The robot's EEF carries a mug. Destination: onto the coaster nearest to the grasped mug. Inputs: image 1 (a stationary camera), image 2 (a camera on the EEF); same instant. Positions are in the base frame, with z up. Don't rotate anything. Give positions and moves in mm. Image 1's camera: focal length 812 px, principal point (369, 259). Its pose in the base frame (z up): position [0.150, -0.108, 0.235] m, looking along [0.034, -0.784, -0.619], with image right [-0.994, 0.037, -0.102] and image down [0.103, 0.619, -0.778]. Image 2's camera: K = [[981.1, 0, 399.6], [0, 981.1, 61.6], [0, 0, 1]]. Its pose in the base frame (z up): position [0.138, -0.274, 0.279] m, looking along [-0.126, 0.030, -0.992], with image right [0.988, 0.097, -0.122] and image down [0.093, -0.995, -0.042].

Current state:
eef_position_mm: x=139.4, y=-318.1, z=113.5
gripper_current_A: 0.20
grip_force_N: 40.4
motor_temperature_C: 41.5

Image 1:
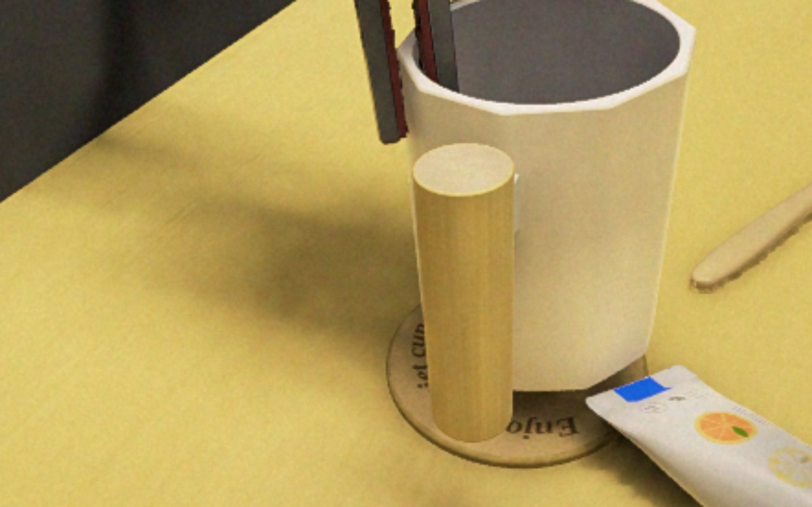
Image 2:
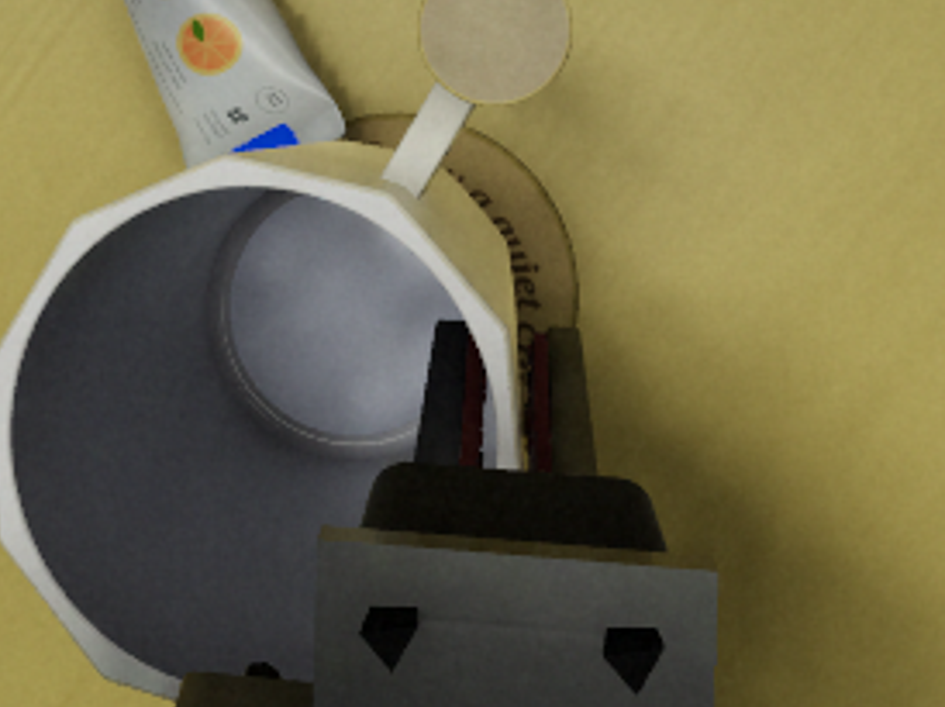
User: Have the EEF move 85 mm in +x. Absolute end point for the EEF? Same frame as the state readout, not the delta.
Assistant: x=224.4, y=-318.1, z=113.5
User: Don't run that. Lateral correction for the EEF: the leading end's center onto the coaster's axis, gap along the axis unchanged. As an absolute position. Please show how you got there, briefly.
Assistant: Now at x=139.4, y=-318.1, z=113.5
Move by x=8.4, y=0.0, z=0.0
x: 139.4 + 8.4 = 147.8
y: -318.1 + 0.0 = -318.1
z: 113.5 + 0.0 = 113.5
=> x=147.8, y=-318.1, z=113.5
